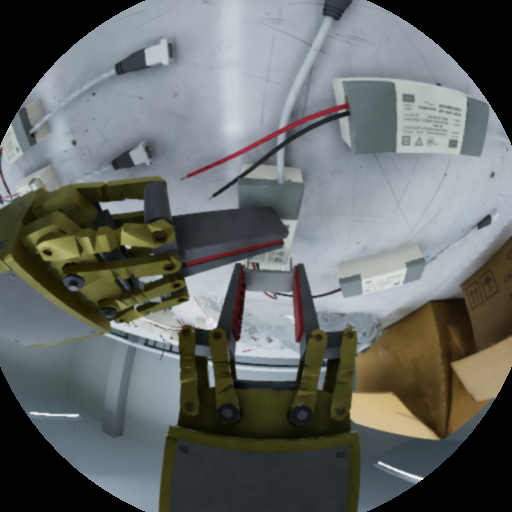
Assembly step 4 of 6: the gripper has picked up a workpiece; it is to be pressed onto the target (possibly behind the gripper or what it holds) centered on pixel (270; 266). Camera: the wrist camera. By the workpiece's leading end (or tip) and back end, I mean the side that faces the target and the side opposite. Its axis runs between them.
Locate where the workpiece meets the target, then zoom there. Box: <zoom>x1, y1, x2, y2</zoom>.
<zoom>240, 210, 340, 310</zoom>
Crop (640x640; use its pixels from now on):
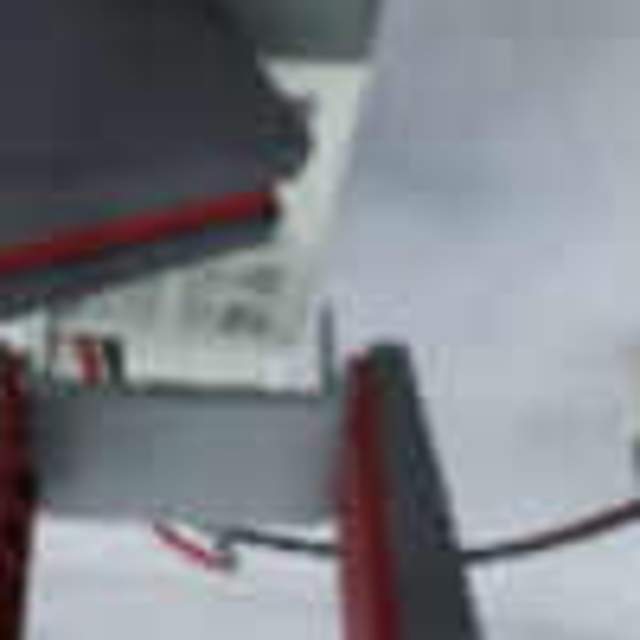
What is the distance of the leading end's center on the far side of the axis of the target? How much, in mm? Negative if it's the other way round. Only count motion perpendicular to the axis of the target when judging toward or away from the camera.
-9.1
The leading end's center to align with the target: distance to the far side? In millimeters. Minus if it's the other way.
+9.1
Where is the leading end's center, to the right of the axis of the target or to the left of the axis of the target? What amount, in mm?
0.7 mm left
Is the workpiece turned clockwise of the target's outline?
No.
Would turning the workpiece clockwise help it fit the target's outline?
Yes.
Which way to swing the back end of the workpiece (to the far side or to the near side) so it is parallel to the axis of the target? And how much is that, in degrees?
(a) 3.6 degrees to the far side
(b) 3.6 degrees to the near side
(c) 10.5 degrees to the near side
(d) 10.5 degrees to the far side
d
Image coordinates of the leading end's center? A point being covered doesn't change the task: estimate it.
(190, 360)
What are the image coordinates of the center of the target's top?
(195, 358)
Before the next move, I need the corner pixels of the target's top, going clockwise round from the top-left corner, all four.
(125, 327), (272, 338), (260, 387), (122, 377)
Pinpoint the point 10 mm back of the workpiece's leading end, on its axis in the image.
(188, 417)
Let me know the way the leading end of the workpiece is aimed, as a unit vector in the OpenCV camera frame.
[0.08, -0.69, 0.72]
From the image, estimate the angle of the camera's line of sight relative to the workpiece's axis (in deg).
46.4
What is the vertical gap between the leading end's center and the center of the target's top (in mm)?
6.3
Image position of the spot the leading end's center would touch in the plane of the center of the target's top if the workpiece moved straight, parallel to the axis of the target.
(191, 321)
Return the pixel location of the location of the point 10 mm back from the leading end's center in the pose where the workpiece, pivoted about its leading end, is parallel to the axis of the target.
(186, 425)
